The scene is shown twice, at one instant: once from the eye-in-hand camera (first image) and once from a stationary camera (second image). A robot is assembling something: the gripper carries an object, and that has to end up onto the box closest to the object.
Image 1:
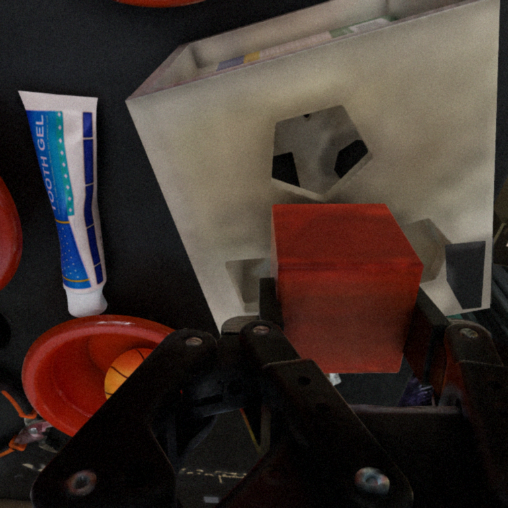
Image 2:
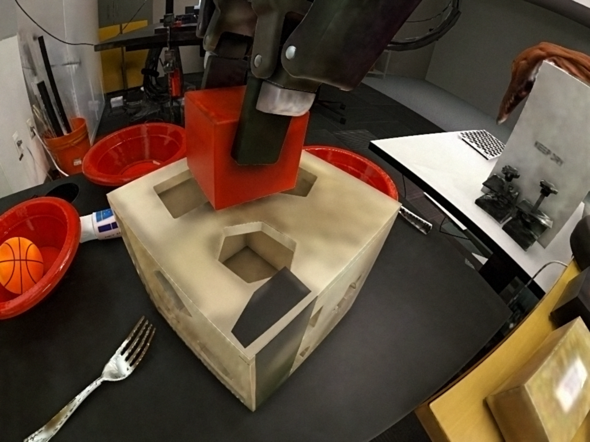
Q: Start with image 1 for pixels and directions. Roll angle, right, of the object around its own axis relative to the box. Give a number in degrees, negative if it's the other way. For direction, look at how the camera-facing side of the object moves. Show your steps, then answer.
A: Across its leading end, its midline runs from [270, 254] to [377, 253]
Matched to the box, that would run from [272, 265] to [378, 241]
So it's rolled about 15° right
Final answer: 15
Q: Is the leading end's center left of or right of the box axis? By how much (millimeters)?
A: left, 7.4 mm
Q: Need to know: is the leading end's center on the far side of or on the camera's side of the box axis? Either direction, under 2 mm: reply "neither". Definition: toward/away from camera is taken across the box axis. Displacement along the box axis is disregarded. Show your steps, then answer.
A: Image 1: leading end at [324, 253], box at [333, 219]
Image 2: leading end at [238, 176], box at [255, 196]
Let g be the gap along the axis, d the offset away from image 1's camera, and s the offset to the right in image 1
s ≈ -7.4 mm
In image 1 it looks 13.0 mm out along the axis: 0.5 g + 0.86 d + 0.03 s = 13.0
In image 2 it looks 11.3 mm out along the axis: 0.78 g - 0.46 d - 0.42 s = 11.3
Solving: g = 14.6 mm, d = 6.9 mm
Final answer: far side
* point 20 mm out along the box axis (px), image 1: [340, 243]
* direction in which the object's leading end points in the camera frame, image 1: [-0.01, -0.52, 0.85]
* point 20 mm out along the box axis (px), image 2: [256, 168]
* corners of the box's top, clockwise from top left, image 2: [105, 194], [260, 127], [403, 203], [250, 361]
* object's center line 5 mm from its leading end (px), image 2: [239, 168]
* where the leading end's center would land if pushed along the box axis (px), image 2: [238, 196]
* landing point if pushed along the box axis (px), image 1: [320, 236]
